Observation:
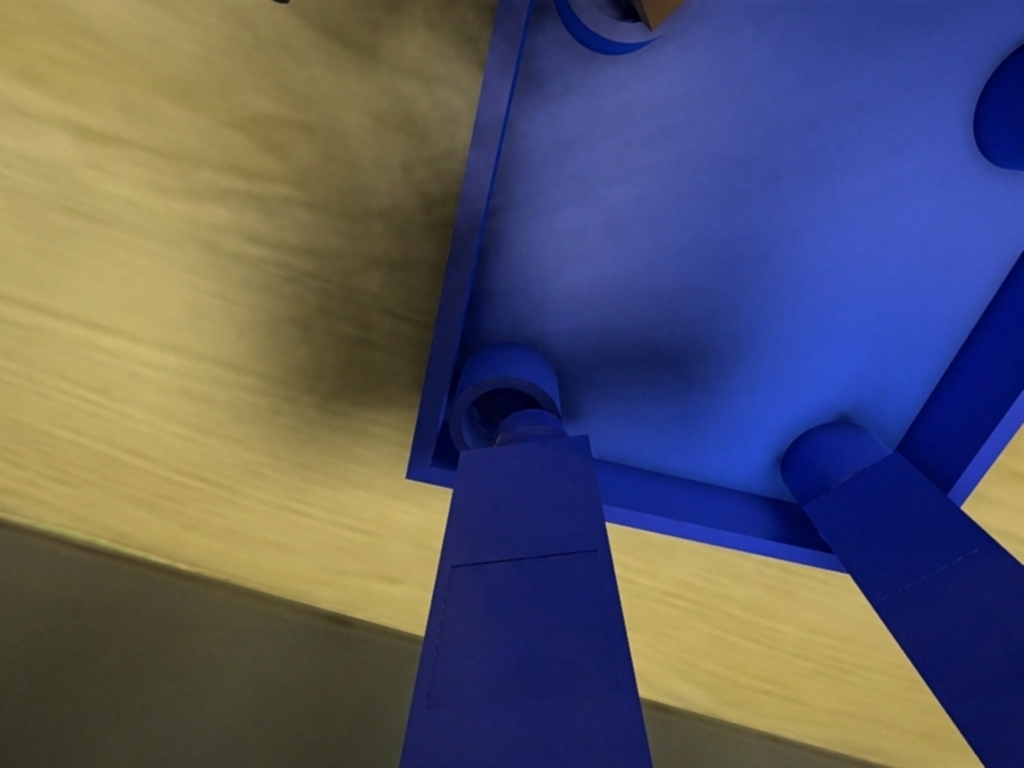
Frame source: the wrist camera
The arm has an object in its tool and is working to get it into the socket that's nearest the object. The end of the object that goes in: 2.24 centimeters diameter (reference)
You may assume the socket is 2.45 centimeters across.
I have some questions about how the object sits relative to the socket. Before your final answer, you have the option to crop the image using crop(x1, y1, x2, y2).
crop(340, 280, 690, 630)
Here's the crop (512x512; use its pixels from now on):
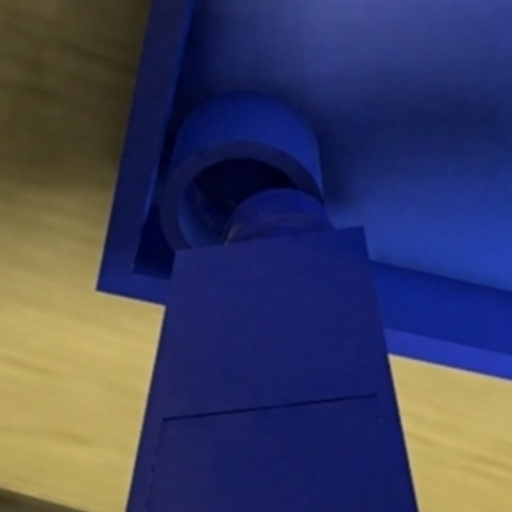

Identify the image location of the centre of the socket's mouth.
(242, 215)

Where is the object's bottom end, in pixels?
(280, 232)

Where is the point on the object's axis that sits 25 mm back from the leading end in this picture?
(282, 313)

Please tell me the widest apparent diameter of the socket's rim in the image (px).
129

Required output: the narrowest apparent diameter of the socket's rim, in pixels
111

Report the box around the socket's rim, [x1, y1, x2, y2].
[177, 158, 306, 269]

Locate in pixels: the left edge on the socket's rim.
(177, 213)

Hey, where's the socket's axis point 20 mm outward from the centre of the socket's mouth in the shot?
(237, 275)

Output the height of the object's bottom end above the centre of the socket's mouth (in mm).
1.5

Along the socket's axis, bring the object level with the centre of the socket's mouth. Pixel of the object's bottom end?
(280, 228)

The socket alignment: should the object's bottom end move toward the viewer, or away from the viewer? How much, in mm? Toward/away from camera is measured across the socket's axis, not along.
2.6 mm toward

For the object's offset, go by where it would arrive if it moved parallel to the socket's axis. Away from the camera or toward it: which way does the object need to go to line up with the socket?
toward

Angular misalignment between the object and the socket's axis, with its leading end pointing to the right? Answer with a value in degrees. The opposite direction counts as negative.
0
